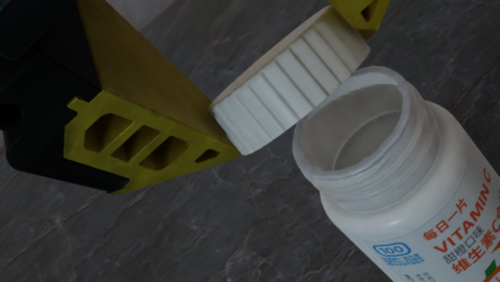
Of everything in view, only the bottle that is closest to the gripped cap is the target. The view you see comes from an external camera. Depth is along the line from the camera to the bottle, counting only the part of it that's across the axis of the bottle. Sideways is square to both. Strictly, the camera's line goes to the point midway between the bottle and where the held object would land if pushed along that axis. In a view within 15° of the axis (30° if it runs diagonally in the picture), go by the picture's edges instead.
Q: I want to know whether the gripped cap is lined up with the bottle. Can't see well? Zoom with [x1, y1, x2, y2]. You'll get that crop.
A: [180, 0, 440, 260]
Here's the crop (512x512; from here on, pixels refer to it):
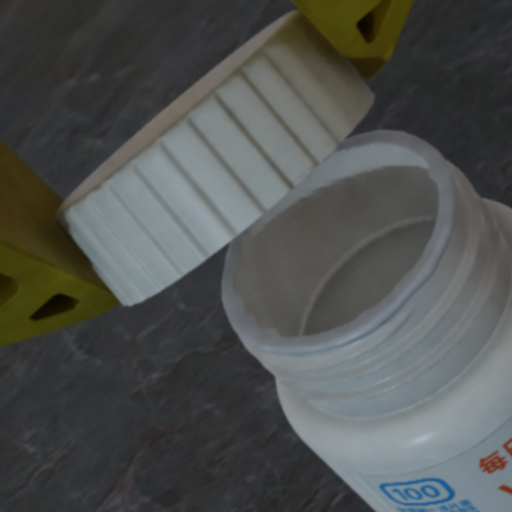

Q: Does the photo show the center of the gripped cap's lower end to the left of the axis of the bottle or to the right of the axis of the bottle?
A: Left

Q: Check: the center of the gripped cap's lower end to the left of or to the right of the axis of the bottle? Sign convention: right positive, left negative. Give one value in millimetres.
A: -4.9

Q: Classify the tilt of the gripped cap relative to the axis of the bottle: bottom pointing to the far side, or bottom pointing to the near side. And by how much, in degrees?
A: Near side, 30°

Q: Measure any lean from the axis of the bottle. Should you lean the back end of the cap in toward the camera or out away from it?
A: toward
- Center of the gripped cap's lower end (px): x=247, y=200
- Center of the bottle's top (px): x=332, y=236
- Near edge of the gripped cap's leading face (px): x=264, y=214
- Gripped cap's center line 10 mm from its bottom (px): x=197, y=140
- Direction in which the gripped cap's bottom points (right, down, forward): [0.64, 0.76, 0.11]
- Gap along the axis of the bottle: 12.7 mm
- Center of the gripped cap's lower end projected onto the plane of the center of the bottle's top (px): x=300, y=256
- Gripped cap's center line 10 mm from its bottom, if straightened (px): x=203, y=153
